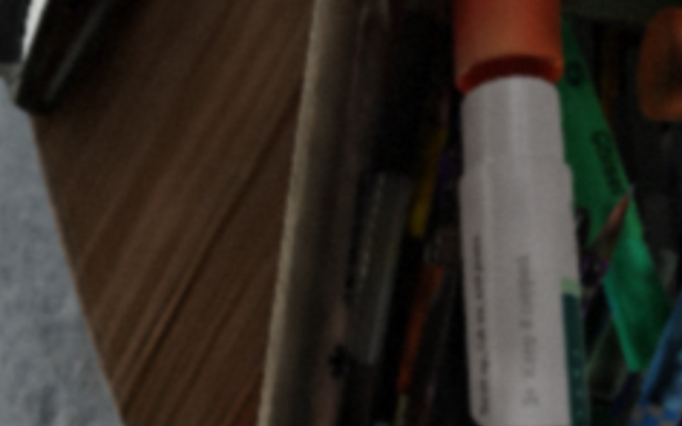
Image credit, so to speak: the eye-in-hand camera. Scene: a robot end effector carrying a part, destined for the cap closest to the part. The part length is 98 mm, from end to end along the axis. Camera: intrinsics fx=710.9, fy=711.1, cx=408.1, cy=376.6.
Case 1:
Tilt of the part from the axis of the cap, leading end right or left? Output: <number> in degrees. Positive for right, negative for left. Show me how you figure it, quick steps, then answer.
Leading end at [509, 103]
50 mm back along its center line: [522, 305]
If it were straight, that would be at [518, 309]
The difference has a component of 3.7 px right
At about 4.3 px/mm, that's 3.7 / 4.3 = 0.9 mm
Its tail end leans asin(0.9 / 50) = 1° that way, so its leading end points left
=> -1
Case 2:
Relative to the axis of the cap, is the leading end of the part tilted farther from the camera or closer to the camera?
Farther
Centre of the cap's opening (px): [508, 78]
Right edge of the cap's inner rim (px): [558, 73]
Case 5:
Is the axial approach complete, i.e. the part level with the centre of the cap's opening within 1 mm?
No
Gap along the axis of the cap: 7.5 mm
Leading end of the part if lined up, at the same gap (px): [510, 108]
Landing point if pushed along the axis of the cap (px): [508, 73]
